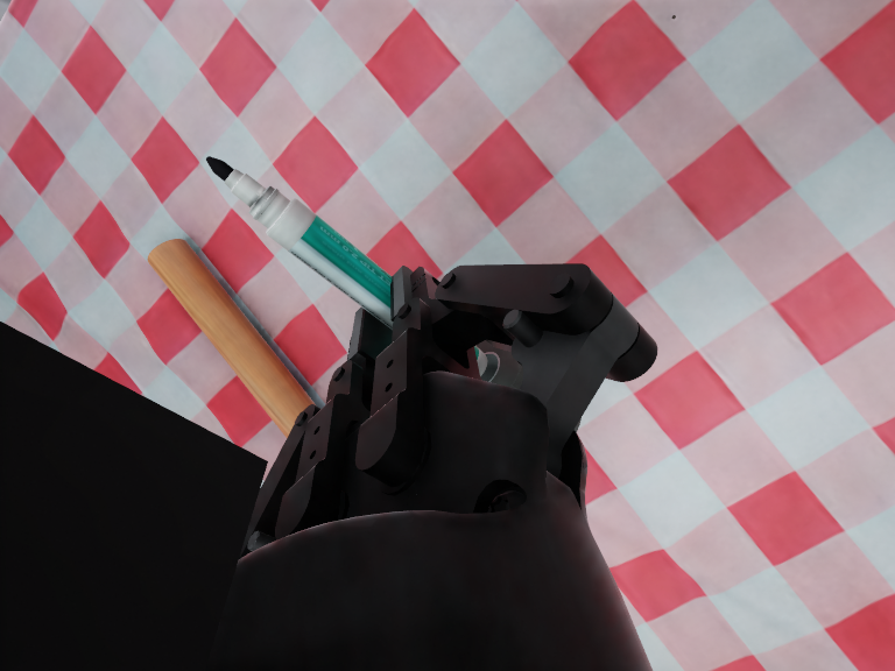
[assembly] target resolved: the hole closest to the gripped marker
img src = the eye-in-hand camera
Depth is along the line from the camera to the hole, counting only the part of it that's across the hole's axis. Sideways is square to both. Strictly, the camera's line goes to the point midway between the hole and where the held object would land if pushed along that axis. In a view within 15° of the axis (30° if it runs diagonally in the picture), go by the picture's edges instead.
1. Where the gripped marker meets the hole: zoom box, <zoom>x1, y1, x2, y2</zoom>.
<zoom>420, 300, 540, 420</zoom>
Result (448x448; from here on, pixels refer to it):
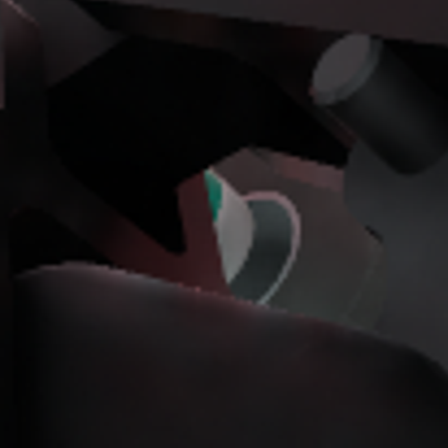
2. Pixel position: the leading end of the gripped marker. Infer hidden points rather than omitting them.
x=209, y=258
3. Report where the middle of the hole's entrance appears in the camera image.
x=234, y=261
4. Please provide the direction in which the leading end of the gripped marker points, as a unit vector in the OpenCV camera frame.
[0.70, 0.56, 0.45]
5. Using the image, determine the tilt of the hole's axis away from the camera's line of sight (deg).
54°
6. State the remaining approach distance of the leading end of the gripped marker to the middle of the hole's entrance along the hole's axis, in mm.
1.6 mm
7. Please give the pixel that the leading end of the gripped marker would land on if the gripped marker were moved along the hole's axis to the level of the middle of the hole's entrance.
x=218, y=265
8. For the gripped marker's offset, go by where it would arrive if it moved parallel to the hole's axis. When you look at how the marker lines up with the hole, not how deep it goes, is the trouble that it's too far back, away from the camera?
Yes
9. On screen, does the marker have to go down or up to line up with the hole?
Up
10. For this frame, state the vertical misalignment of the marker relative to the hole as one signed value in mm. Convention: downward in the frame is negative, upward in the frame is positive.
-1.5 mm
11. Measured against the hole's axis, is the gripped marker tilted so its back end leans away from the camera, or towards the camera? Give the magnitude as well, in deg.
Away, 4°
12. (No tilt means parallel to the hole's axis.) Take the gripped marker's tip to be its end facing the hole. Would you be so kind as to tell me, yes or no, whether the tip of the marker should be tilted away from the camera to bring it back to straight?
Yes
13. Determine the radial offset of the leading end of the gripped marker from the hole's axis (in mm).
2.4 mm
